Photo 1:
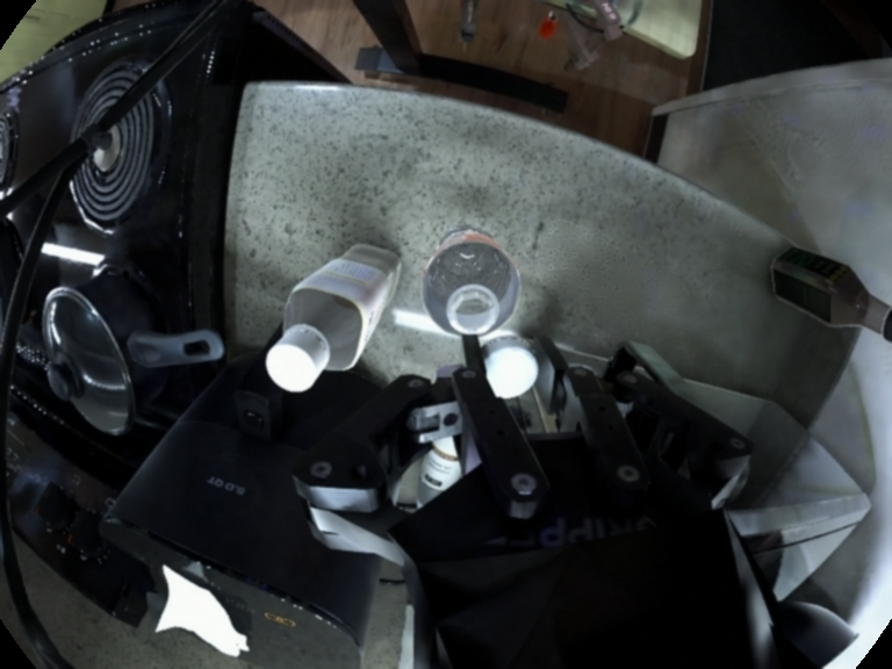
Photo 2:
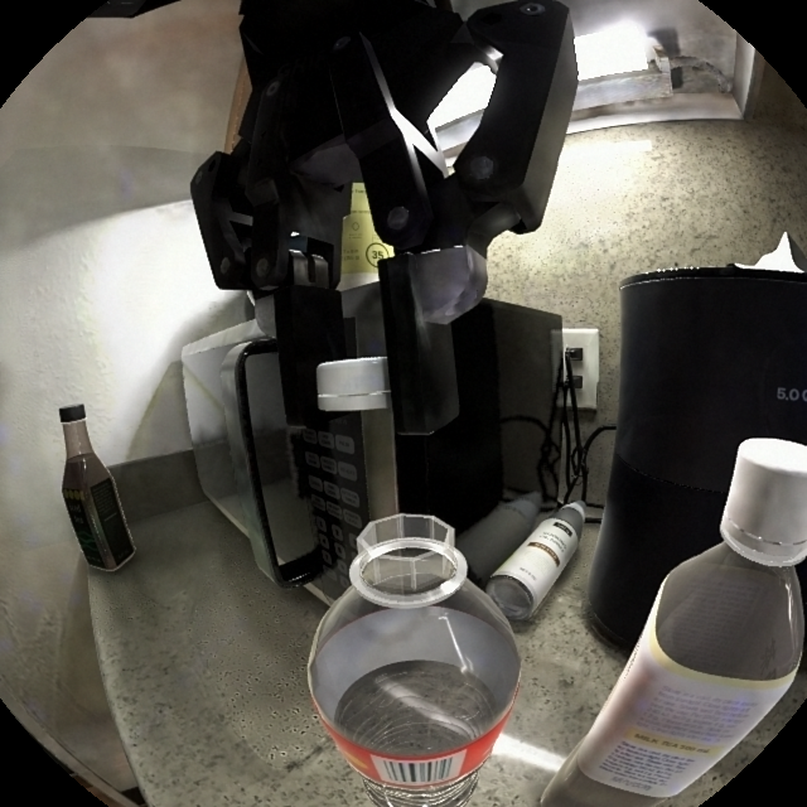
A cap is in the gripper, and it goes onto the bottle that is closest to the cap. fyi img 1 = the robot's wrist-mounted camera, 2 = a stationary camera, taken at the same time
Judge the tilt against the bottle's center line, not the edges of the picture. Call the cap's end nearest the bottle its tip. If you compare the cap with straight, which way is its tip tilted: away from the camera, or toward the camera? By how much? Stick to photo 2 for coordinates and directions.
Toward the camera, 4 degrees
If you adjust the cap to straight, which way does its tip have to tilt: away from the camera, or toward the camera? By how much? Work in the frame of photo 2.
Away from the camera, 4 degrees
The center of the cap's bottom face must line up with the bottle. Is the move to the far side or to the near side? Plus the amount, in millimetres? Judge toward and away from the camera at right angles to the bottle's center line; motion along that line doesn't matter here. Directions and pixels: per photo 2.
17.1 mm to the near side
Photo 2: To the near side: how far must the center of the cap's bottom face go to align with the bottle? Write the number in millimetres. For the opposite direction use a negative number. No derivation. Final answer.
+17.1
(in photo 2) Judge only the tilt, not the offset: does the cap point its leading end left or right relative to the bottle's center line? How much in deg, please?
1° right
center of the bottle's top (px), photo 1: (473, 316)
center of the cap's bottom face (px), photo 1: (504, 361)
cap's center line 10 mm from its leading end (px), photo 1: (508, 372)
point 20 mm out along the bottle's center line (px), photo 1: (475, 331)
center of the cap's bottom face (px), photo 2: (373, 404)
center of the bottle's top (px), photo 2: (405, 534)
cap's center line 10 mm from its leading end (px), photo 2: (370, 365)
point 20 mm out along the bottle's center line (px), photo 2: (401, 453)
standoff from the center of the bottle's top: 28.5 mm
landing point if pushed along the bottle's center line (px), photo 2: (381, 504)
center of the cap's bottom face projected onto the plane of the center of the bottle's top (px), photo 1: (498, 336)
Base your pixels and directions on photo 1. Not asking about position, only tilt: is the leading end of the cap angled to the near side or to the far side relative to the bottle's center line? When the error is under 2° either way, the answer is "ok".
near side
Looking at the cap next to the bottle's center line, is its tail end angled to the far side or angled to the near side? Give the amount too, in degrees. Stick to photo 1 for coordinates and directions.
3° to the far side
